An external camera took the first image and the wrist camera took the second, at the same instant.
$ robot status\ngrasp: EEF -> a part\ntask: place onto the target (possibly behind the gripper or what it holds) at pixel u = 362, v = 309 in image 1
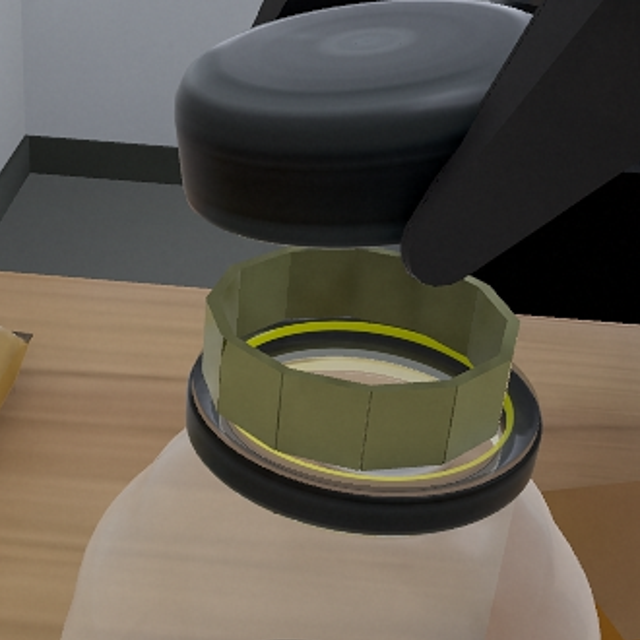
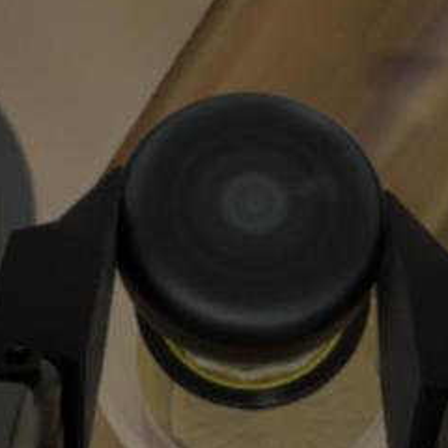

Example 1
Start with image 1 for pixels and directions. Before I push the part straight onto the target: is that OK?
Not yet. Tilt the part's top 11 deg right, pivoting on its bottom. Then guide it straight on.
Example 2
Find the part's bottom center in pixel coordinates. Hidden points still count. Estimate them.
[376, 167]
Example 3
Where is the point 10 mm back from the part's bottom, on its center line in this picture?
[369, 74]
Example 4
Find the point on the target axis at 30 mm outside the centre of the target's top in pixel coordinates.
[396, 44]
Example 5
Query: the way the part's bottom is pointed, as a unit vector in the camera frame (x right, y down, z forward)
[0.13, 0.86, 0.48]
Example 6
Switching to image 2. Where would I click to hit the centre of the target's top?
[251, 266]
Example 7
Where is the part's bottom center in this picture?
[248, 239]
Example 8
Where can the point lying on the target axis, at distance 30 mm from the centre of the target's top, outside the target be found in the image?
[243, 220]
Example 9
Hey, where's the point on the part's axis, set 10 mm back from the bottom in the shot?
[252, 212]
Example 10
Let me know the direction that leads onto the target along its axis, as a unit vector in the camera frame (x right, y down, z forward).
[-0.01, 0.23, 0.97]
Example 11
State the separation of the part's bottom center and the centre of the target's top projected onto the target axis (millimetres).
17.0 mm
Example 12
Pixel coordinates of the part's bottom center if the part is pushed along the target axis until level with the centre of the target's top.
[252, 264]
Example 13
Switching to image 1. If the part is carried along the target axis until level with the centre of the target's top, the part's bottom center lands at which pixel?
[358, 309]
